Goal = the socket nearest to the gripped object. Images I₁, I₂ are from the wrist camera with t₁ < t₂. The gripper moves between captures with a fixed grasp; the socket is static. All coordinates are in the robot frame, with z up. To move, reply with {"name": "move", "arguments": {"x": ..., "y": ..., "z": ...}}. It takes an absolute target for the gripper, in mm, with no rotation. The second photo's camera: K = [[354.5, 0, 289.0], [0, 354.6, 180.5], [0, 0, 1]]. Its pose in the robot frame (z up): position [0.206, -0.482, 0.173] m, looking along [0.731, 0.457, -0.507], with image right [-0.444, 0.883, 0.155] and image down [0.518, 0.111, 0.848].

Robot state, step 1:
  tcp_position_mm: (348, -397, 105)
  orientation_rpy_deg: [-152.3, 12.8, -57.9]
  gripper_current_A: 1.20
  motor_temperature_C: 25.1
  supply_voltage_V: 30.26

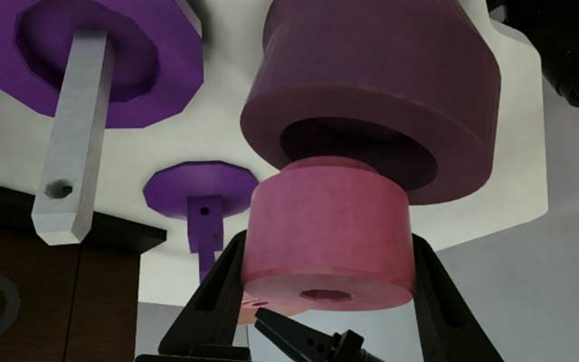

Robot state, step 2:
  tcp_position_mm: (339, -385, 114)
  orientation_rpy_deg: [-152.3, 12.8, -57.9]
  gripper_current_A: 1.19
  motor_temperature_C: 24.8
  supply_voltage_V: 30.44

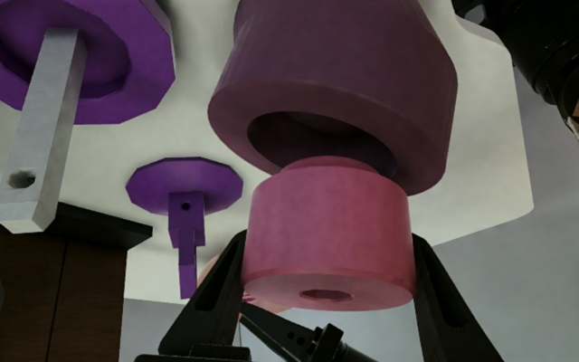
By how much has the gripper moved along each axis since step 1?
(-9, 12, 9)

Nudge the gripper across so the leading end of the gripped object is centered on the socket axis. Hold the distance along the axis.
{"name": "move", "arguments": {"x": 336, "y": -396, "z": 112}}

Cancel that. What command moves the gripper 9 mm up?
{"name": "move", "arguments": {"x": 339, "y": -385, "z": 123}}
